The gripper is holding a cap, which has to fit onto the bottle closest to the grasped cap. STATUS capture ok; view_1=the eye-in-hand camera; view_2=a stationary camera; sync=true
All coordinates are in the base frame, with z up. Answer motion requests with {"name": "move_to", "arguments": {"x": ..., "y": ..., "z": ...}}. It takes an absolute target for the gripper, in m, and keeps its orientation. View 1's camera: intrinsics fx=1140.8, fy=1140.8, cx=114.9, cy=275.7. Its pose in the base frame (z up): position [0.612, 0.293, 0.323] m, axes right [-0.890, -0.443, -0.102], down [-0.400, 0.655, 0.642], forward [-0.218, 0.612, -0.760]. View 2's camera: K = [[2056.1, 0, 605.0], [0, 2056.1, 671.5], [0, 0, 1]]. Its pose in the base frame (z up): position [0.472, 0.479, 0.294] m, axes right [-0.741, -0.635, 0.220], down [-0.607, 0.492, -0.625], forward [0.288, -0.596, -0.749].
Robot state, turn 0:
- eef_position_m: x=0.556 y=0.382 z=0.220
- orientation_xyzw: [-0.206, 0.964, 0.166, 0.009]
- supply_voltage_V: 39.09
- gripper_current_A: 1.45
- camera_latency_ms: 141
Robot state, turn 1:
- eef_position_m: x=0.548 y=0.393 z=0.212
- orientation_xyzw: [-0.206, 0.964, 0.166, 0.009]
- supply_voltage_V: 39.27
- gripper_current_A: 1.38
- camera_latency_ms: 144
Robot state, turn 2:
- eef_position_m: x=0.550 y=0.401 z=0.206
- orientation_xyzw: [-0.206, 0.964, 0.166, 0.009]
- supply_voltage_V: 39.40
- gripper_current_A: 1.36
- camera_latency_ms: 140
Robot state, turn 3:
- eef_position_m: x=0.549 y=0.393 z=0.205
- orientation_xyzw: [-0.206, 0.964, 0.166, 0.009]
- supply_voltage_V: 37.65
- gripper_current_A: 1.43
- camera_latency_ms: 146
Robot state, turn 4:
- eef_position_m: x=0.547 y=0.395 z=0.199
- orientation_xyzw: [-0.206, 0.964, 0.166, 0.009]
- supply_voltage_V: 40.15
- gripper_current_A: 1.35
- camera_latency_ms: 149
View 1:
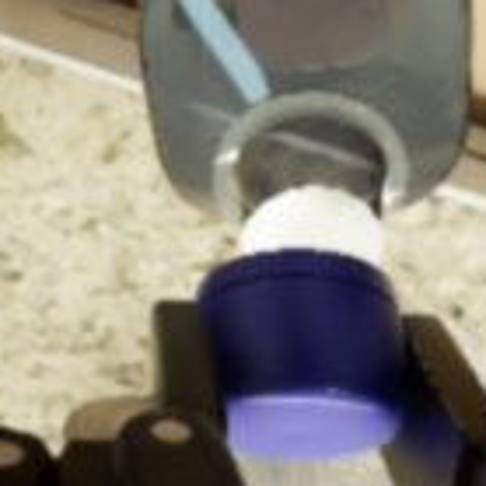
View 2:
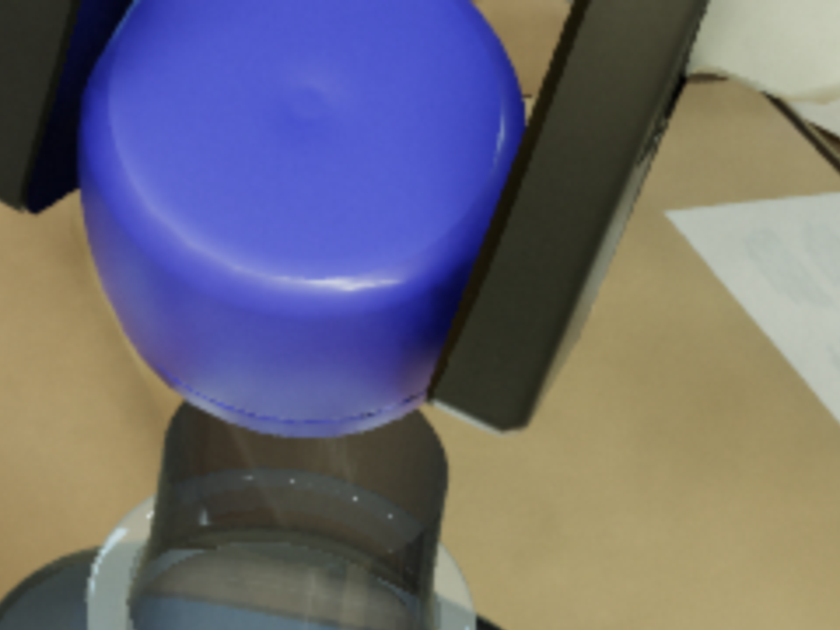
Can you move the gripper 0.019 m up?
{"name": "move_to", "arguments": {"x": 0.547, "y": 0.395, "z": 0.218}}
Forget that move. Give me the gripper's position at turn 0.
x=0.556 y=0.382 z=0.220
